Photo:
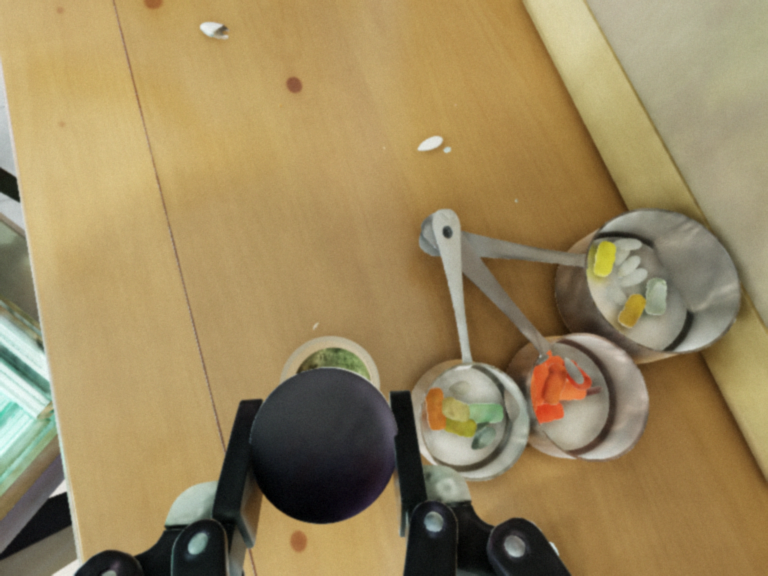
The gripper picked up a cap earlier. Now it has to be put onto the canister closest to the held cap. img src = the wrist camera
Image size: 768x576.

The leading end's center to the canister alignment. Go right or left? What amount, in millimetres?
Left, 1 mm

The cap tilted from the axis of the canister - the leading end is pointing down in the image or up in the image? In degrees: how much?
Up, 4°

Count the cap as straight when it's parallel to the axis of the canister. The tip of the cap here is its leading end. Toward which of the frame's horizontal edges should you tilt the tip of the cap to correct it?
Toward the bottom edge

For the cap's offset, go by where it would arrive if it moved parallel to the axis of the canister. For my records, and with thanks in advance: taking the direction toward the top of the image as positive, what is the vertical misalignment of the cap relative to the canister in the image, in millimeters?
-17 mm

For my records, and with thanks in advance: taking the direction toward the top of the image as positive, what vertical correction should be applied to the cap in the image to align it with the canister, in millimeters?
+17 mm
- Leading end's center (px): [327, 436]
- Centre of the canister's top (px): [329, 384]
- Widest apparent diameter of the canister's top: 103 px
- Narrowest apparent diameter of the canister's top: 96 px
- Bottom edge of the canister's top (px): [327, 437]
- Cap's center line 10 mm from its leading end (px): [325, 442]
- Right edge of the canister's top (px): [378, 385]
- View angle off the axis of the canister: 3°
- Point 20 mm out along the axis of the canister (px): [326, 383]
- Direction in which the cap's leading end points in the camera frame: [-0.05, 0.18, 0.98]
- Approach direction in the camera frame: [-0.08, 0.25, 0.96]

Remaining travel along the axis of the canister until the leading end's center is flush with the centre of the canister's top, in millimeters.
Can't tell exactly from nearly end-on: roughly 11 to 29 mm. A look from the side would help.
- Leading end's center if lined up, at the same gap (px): [325, 383]
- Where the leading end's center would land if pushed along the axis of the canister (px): [331, 429]
